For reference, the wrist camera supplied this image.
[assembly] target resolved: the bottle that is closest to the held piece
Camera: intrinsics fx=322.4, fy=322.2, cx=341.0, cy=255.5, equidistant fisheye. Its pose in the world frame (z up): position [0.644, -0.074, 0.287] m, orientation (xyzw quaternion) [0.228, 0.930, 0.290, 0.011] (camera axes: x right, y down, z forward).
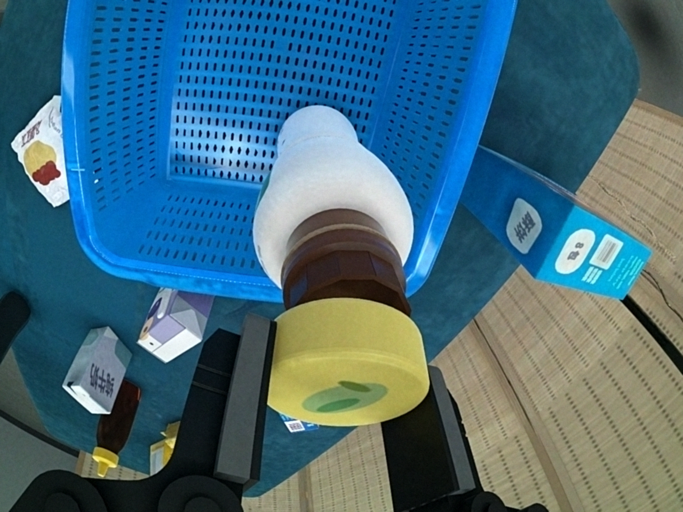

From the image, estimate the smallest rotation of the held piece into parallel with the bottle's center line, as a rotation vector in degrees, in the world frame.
[4, -9, 0]
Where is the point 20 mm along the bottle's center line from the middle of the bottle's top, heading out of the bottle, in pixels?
(362, 383)
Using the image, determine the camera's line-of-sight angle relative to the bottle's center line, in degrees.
46 degrees
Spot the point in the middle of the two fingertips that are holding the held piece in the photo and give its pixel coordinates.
(336, 380)
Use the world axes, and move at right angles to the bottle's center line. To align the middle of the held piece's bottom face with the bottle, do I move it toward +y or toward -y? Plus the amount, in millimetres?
+y, 1.5 mm
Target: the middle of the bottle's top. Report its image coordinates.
(351, 323)
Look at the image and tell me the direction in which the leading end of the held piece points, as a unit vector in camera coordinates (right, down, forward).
[0.00, -0.65, 0.76]
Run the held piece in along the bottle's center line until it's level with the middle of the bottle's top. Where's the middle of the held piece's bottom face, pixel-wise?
(339, 324)
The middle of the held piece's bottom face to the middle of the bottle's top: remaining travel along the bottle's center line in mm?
8.3 mm
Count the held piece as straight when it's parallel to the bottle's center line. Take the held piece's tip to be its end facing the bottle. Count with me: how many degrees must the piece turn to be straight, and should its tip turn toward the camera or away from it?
6 degrees, away from the camera.
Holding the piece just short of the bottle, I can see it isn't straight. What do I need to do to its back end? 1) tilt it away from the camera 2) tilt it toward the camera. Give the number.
2
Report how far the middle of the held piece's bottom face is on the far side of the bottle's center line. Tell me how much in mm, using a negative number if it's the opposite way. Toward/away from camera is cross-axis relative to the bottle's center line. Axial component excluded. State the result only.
-0.5
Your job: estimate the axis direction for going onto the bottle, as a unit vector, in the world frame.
[0.00, 0.00, -1.00]
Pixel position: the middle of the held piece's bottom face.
(343, 347)
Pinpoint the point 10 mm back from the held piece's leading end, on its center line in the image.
(342, 381)
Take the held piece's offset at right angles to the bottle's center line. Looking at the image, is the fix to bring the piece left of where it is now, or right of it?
The fix is to bring it right.
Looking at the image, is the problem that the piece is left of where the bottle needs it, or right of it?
It's left of it.
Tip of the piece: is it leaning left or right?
Right.
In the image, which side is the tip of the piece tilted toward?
Right
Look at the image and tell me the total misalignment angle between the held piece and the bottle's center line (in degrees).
10 degrees
